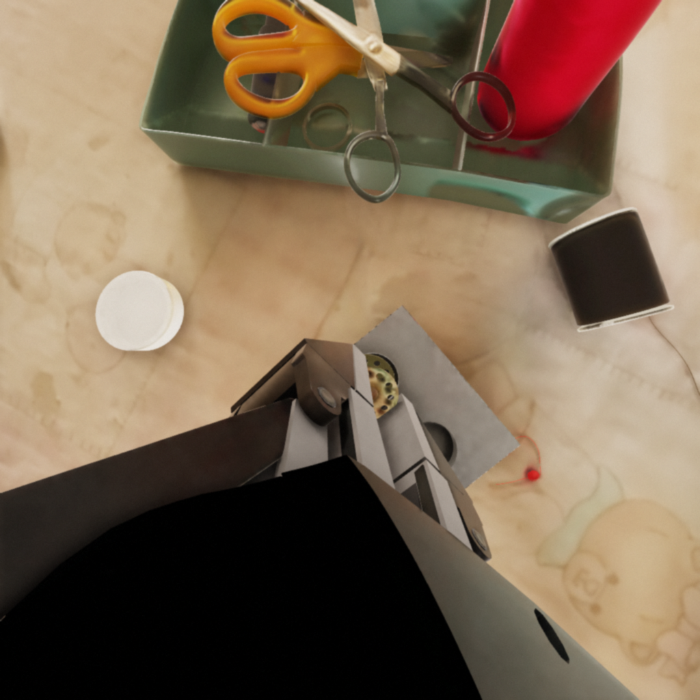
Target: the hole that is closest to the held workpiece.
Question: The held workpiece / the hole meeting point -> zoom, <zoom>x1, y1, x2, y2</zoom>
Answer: <zoom>310, 310, 440, 440</zoom>
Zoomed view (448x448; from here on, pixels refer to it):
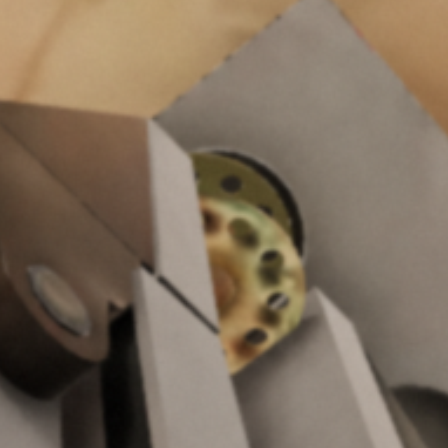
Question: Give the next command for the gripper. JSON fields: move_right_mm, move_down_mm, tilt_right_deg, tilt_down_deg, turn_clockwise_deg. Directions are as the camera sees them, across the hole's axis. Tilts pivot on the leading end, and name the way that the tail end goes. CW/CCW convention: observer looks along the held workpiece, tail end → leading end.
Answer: {"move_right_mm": 2.0, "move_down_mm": 0.2, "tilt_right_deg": -1, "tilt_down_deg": -25, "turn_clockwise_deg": 0}
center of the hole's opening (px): [218, 236]
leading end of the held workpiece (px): [198, 239]
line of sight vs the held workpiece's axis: 27°
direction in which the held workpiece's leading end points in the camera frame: [0.05, -0.36, 0.93]
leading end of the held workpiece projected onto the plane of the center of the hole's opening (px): [202, 235]
